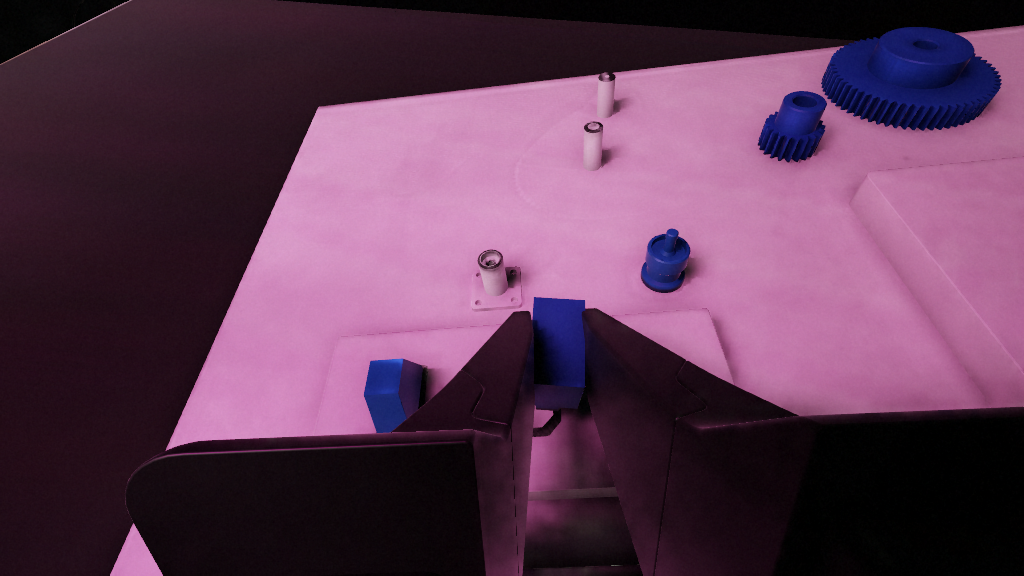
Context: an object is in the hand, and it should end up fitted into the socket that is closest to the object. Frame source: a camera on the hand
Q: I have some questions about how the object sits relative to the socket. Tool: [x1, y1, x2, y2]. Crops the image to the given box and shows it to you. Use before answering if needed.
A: [480, 260, 690, 470]
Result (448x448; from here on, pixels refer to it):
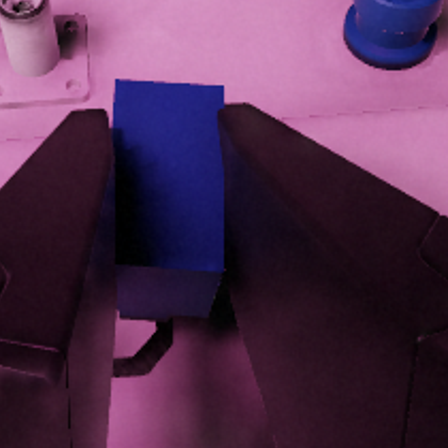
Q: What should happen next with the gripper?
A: Tilt the object's top 4 degrees to the left and 7 degrees away from the viewer, pivoting on its bottom. Turn it 6 degrees anticlockwise, as seen from its top. Move the object 5.3 mm to the left and 2.1 mm toward the viewer. Then slide it straight in.
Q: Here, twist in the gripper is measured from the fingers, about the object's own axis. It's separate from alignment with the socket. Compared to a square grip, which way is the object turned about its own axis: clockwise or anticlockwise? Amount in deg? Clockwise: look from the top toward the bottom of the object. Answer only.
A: Clockwise, 7 degrees
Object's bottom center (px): (153, 256)
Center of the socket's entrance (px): (115, 289)
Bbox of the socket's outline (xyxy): [77, 226, 155, 359]
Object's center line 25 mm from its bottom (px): (165, 176)
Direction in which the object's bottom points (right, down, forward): [0.02, 0.51, 0.86]
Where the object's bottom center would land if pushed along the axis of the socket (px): (154, 269)
